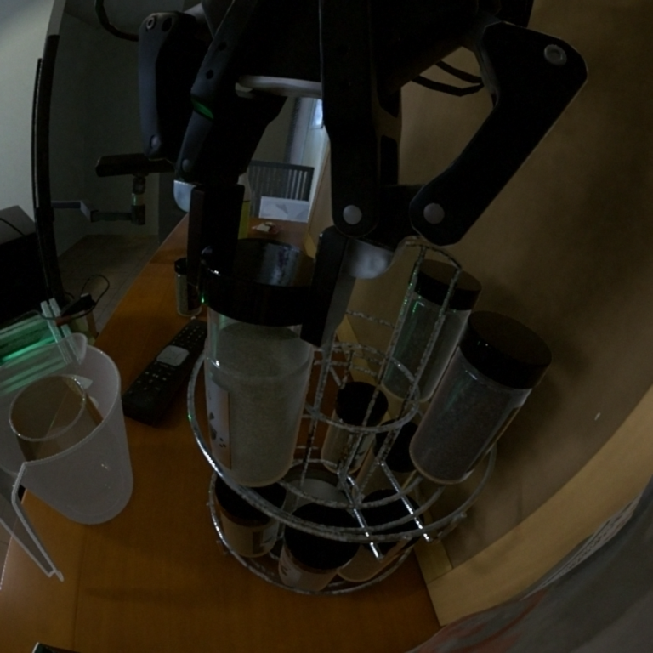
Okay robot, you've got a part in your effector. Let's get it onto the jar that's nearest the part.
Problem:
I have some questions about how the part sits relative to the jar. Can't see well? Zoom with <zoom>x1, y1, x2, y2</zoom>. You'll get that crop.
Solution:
<zoom>160, 260, 340, 440</zoom>
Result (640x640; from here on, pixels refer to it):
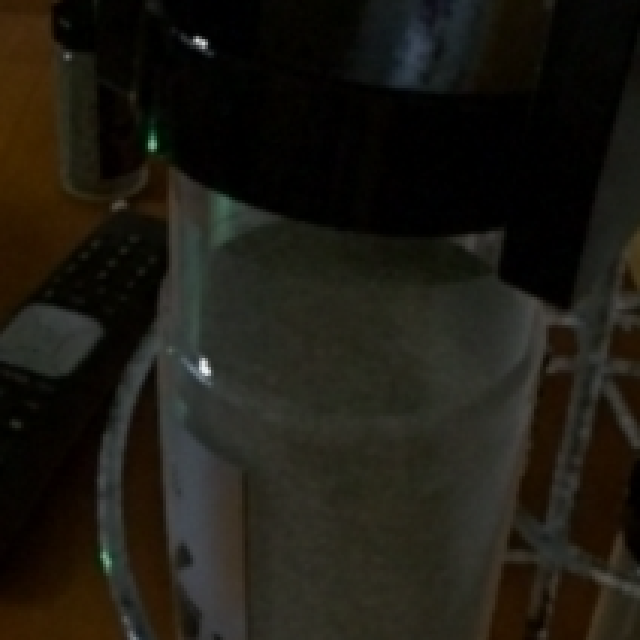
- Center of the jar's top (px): (354, 292)
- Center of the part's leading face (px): (358, 120)
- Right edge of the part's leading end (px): (577, 157)
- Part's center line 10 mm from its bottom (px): (375, 26)
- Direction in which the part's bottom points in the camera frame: [-0.24, 0.86, 0.45]
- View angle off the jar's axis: 54°
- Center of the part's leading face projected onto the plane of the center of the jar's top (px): (344, 281)
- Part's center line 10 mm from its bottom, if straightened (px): (367, 27)
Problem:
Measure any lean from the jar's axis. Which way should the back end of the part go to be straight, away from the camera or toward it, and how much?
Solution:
Toward the camera, 3 degrees.
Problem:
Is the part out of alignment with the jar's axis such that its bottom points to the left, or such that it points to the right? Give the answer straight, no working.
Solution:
Left
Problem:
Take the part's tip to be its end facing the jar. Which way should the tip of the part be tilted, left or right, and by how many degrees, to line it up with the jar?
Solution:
Right, 4 degrees
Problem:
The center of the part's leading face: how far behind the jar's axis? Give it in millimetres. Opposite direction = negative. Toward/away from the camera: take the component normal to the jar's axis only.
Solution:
1.9
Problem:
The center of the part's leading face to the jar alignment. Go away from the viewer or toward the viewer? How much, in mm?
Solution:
1.9 mm toward
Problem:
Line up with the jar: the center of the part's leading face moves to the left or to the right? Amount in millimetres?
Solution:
1.2 mm right
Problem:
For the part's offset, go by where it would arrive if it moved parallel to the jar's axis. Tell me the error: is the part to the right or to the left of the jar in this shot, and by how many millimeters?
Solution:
To the left, 1.2 millimeters
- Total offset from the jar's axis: 2.2 mm
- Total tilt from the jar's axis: 5°
